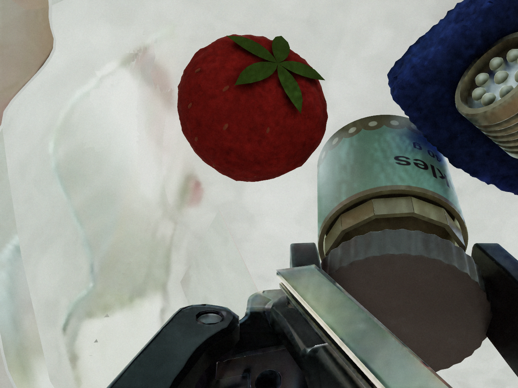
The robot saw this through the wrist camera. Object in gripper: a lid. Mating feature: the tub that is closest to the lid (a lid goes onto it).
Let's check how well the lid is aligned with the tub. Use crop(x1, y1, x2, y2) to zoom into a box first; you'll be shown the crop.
crop(230, 110, 500, 380)
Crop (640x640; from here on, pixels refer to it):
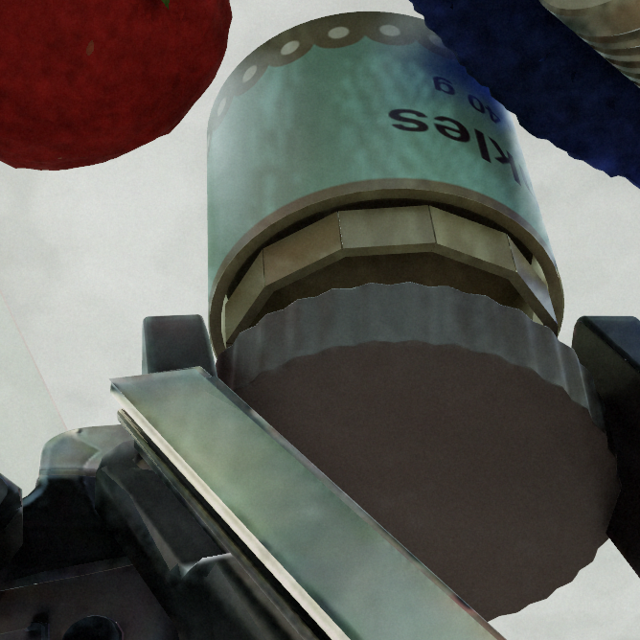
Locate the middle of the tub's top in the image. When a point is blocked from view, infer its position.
(389,365)
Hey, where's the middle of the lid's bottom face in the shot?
(393,437)
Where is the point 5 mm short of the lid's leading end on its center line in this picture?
(395,468)
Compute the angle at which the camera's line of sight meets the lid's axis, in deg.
45°
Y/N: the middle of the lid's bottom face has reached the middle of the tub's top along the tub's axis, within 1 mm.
no
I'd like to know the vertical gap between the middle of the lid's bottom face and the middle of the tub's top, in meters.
0.014 m
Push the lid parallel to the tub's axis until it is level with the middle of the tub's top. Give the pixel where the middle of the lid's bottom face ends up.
(382,356)
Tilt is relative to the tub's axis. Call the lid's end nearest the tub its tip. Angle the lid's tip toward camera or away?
toward
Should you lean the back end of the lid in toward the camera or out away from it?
away
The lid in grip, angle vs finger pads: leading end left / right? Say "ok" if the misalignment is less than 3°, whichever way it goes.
right
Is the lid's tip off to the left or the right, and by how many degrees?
The right, 3°
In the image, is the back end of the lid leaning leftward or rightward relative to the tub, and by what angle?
Leftward, 3°
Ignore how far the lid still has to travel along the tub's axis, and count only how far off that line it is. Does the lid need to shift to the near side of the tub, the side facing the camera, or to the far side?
far
